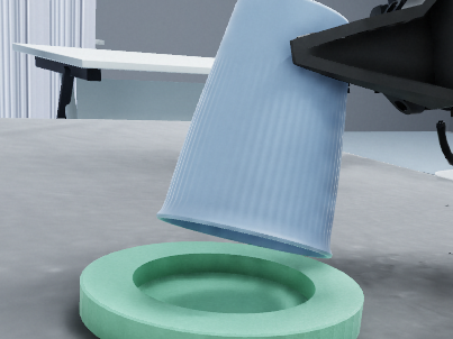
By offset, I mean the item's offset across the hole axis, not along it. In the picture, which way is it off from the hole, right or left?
right

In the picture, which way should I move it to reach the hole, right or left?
left

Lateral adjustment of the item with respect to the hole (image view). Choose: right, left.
Left

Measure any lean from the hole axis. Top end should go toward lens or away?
toward

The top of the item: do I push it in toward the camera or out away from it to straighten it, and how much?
In toward the camera, 19 degrees

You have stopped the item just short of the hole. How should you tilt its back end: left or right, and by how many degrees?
Left, 8°
